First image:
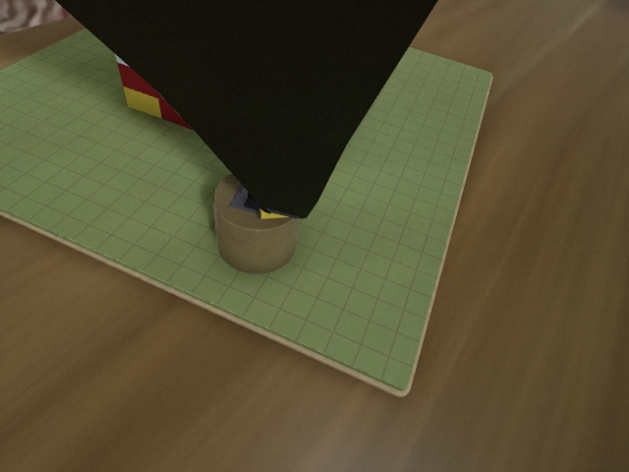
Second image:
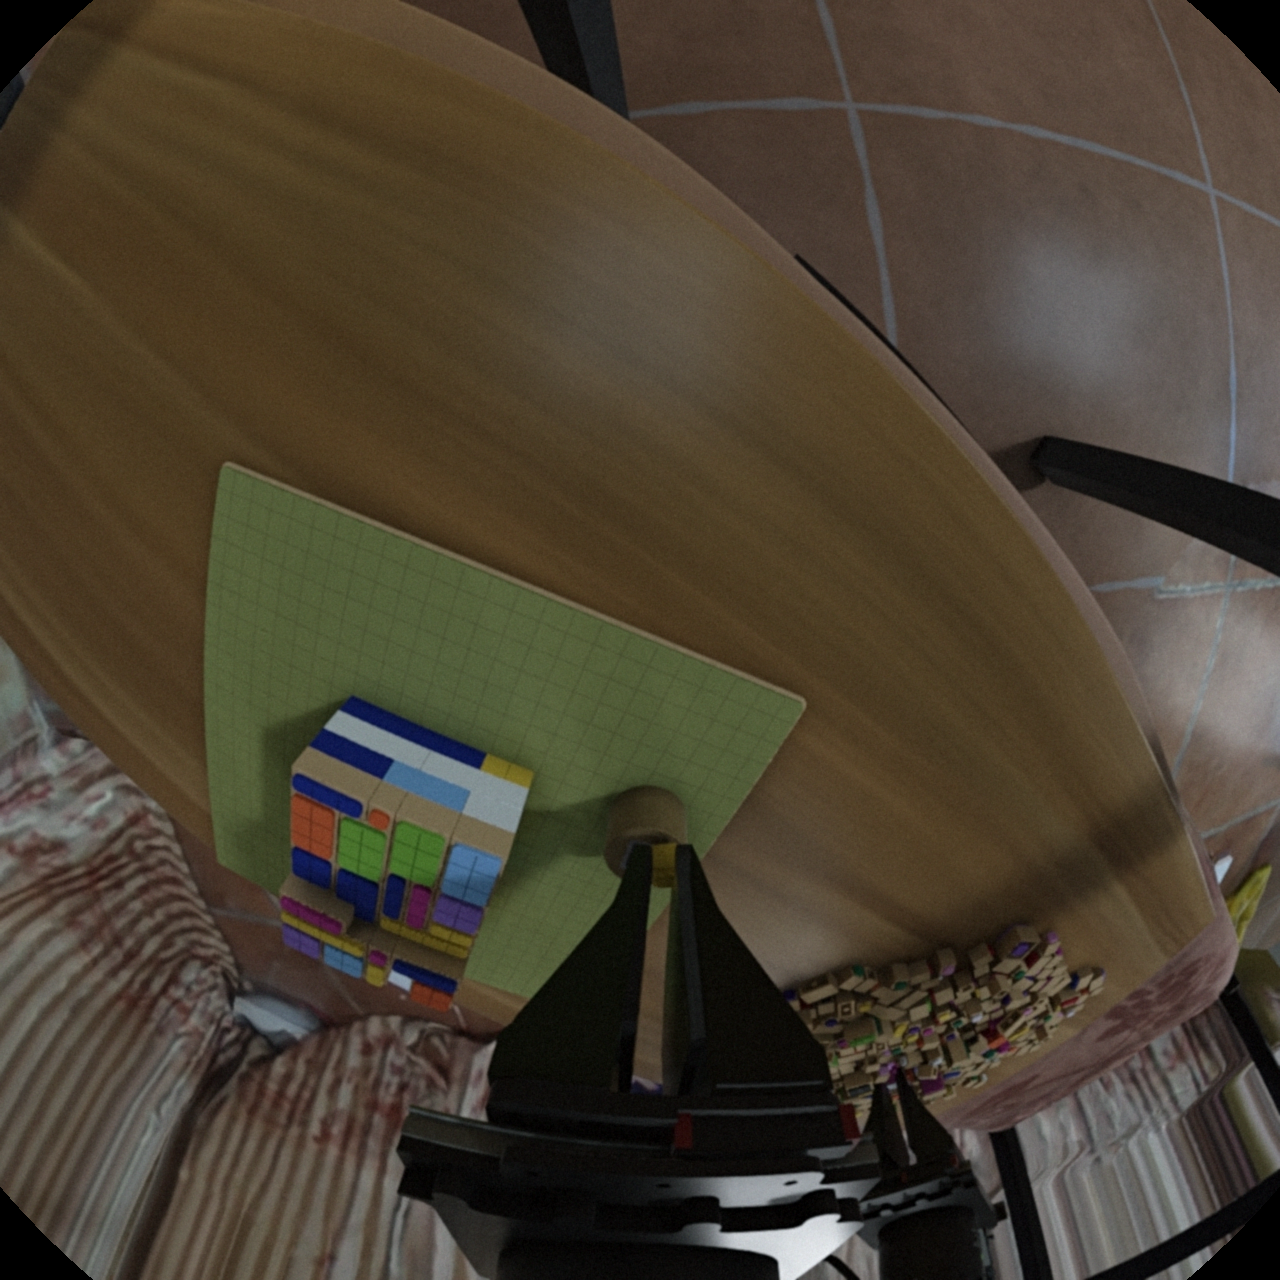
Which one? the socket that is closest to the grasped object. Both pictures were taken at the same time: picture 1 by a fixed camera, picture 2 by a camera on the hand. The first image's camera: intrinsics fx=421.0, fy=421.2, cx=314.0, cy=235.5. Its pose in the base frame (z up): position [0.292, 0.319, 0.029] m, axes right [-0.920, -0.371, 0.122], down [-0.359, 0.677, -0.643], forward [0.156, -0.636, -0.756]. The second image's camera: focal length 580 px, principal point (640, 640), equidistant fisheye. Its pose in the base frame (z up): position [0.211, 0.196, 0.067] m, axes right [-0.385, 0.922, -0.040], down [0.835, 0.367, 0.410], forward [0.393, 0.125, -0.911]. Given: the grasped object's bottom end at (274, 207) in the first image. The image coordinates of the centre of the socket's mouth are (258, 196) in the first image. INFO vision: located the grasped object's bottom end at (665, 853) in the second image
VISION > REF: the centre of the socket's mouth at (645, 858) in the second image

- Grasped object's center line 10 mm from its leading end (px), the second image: (664, 878)
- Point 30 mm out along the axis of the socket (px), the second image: (641, 938)
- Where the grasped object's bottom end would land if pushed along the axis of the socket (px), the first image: (273, 212)

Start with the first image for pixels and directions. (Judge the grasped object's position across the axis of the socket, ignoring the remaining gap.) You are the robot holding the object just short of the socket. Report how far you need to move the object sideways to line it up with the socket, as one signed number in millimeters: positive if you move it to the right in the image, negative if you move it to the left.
-4.4 mm

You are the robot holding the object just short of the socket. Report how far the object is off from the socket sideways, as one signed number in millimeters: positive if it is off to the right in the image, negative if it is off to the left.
+4.4 mm
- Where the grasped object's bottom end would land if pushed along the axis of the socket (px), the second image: (665, 848)
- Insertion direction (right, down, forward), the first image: [-0.12, 0.64, 0.76]

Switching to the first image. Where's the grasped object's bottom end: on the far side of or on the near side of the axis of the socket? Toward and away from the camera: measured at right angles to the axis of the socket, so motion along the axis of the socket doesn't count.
Near side

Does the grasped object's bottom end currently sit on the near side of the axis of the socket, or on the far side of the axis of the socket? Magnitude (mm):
Near side, 5.9 mm
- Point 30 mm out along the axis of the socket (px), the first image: (261, 102)

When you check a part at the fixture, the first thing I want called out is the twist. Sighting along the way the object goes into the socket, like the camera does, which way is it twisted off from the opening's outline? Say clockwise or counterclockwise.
counterclockwise

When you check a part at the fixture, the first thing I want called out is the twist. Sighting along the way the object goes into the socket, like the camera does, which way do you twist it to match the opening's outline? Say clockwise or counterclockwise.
clockwise
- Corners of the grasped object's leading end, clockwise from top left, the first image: (258, 197), (286, 196), (290, 217), (261, 218)
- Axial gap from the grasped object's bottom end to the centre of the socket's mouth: 2.2 mm
